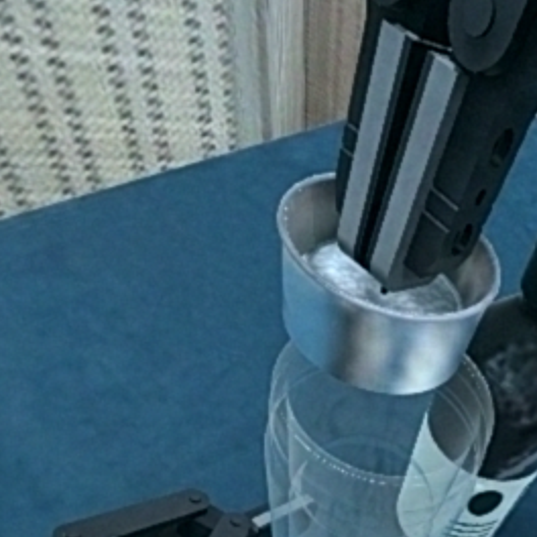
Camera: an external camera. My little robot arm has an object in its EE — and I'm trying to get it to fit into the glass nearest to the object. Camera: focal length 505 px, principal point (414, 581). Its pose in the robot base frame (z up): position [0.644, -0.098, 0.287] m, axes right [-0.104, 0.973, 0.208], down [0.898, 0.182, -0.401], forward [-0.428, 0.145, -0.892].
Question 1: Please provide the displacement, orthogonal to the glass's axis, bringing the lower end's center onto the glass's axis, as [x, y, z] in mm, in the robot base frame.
[10.0, 6.3, 0.0]

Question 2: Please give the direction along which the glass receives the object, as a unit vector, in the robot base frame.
[0.00, 0.00, -1.00]

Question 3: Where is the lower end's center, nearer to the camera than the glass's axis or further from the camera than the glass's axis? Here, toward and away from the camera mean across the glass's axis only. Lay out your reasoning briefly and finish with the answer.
Lower end at (376, 326), glass at (388, 392)
Gap along the axis ≈ 11.3 mm
Pushed straight in, it lands at (370, 360)
Its miss has a component of 26.6 px further from the camera
Scale that way ≈ 2.66 px/mm
Offset = 26.6 / 2.66 = 10.0 mm
Final answer: Further

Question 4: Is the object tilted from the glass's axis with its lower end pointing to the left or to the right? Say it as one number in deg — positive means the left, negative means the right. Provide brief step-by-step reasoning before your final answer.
Lower end at (376, 326)
10 mm back along its center line: (384, 290)
If it were straight, that would be at (382, 291)
The difference has a component of 1.9 px to the right
At about 4.19 px/mm, that's 1.9 / 4.19 = 0.5 mm
Its rear end leans asin(0.5 / 10) = 3° that way, so its lower end points to the left
Final answer: +3

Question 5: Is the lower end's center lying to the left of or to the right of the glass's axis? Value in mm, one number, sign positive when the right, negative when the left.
-6.3

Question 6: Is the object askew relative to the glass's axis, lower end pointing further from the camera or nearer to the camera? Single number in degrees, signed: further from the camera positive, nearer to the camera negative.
-3

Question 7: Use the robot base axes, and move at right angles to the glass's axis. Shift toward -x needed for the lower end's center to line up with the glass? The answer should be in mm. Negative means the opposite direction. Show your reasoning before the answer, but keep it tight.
Move to the right ≈ 6.3 mm, along [0.00, 1.00, 0.00]
Move further from the camera ≈ -10.0 mm, along [-1.00, 0.00, 0.00]
x: 6.3 × 0.0 + -10.0 × -1.0 = 10.0 mm
Final answer: -10.0

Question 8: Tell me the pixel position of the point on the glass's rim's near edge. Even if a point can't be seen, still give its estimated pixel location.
(374, 472)

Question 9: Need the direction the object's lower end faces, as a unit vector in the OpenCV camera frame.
[-0.26, 0.44, 0.86]
